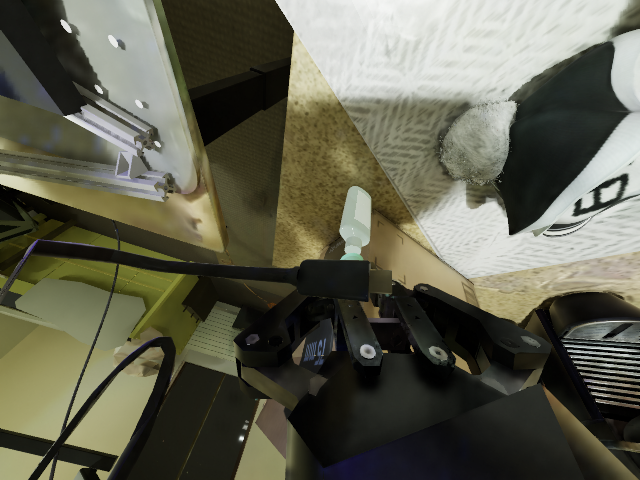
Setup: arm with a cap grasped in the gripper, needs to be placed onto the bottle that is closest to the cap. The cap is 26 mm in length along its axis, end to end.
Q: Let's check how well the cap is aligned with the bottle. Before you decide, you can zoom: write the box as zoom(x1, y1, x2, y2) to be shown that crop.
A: zoom(290, 190, 390, 290)
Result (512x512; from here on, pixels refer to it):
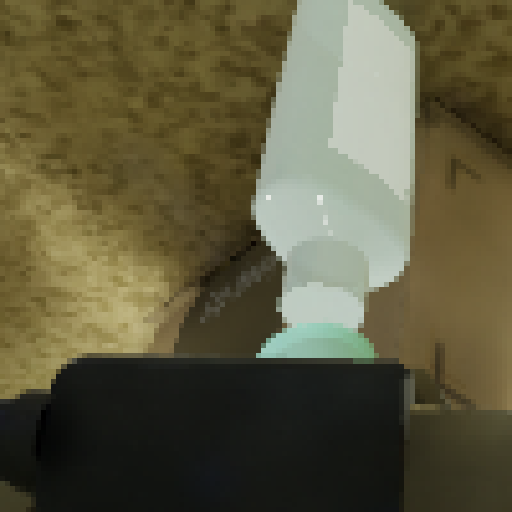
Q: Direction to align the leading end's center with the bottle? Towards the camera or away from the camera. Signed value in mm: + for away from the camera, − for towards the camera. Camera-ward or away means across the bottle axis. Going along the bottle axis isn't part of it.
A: 12.0
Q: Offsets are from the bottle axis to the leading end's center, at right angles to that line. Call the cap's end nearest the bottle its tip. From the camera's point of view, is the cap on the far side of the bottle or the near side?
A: The near side
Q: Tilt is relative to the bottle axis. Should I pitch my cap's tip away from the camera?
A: No.
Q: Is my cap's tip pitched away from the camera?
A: Yes.
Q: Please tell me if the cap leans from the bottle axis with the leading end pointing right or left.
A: left
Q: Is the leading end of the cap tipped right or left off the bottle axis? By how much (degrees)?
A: left, 13°
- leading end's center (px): [314, 368]
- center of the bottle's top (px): [321, 311]
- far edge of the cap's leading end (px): [311, 412]
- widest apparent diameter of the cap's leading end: 123 px
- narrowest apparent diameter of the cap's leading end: 90 px
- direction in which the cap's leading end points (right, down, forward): [0.00, -0.57, 0.82]
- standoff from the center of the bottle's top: 23.2 mm
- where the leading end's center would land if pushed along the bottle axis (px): [326, 274]
